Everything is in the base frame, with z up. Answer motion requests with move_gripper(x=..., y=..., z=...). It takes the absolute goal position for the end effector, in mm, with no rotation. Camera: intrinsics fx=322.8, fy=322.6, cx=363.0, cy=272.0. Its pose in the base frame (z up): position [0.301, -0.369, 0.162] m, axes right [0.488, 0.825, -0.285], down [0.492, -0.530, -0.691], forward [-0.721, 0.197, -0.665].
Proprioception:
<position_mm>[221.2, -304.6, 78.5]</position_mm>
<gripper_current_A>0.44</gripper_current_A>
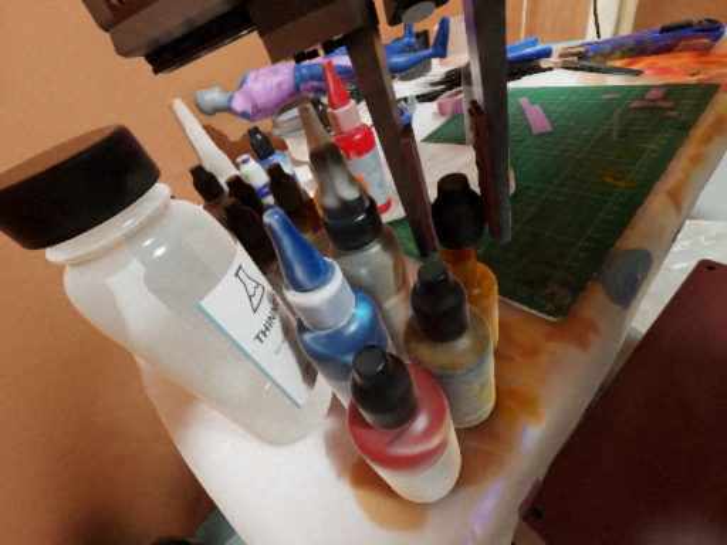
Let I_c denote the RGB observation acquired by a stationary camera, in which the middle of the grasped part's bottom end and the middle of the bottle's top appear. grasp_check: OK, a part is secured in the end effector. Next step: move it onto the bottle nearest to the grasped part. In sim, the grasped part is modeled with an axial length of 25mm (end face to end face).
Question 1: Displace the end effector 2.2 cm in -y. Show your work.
Now at [221.2, -304.6, 78.5]
Move by [0.0, -22.0, 0.0]
x: 221.2 + 0.0 = 221.2
y: -304.6 - 22.0 = -326.6
z: 78.5 + 0.0 = 78.5
Answer: move_gripper(x=221.2, y=-326.6, z=78.5)
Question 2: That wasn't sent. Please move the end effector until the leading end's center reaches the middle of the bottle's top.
move_gripper(x=218.9, y=-305.4, z=67.1)
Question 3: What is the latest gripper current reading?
0.44 A
